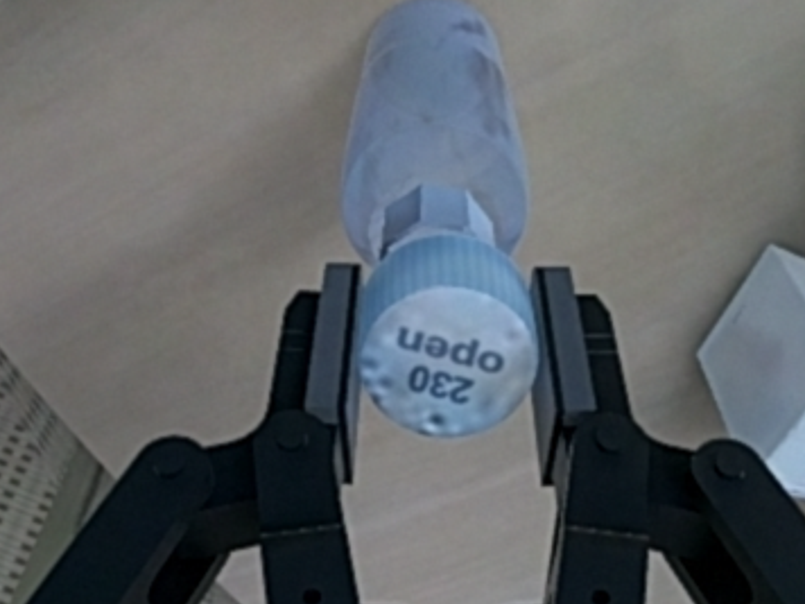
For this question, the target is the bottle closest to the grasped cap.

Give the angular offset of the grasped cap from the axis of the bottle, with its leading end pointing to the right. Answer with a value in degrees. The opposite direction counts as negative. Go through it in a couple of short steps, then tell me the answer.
Leading end at (445, 310)
20 mm back along its center line: (448, 359)
If it were straight, that would be at (447, 371)
The difference has a component of 0.8 px to the right
At about 5.56 px/mm, that's 0.8 / 5.56 = 0.1 mm
Its rear end leans asin(0.1 / 20) = 0° that way
Answer: 0
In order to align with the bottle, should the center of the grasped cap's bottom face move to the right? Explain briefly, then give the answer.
Leading end at (445, 310), bottle at (435, 273)
Gap along the axis ≈ 26.8 mm
Pushed straight on, it lands at (443, 244)
Its miss has a component of 8.7 px to the right
Scale that way ≈ 4.41 px/mm
Offset = 8.7 / 4.41 = 2.0 mm
Answer: No
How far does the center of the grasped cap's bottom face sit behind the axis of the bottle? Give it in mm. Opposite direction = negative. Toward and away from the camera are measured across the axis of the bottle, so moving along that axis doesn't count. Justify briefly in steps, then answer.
Leading end at (445, 310), bottle at (435, 273)
Gap along the axis ≈ 26.8 mm
Pushed straight on, it lands at (443, 244)
Its miss has a component of 29.5 px toward the viewer
Scale that way ≈ 3.79 px/mm
Offset = 29.5 / 3.79 = 7.8 mm
Answer: -7.8
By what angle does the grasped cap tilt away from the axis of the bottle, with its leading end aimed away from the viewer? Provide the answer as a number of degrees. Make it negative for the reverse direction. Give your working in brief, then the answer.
If it were straight, the grasped cap would be seen about 34° from end-on
It's seen about 27° from end-on
Its rear end leans 34 - 27 = 7° toward the viewer, so its leading end points away from the viewer
Answer: +7
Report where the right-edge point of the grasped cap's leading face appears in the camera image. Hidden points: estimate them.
(530, 307)
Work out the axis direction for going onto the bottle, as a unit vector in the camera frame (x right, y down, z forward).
[-0.01, -0.41, 0.91]
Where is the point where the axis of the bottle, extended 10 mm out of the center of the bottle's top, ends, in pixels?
(436, 297)
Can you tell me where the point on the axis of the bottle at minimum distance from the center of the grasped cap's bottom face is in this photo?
(436, 342)
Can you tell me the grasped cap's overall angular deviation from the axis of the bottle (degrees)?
7 deg
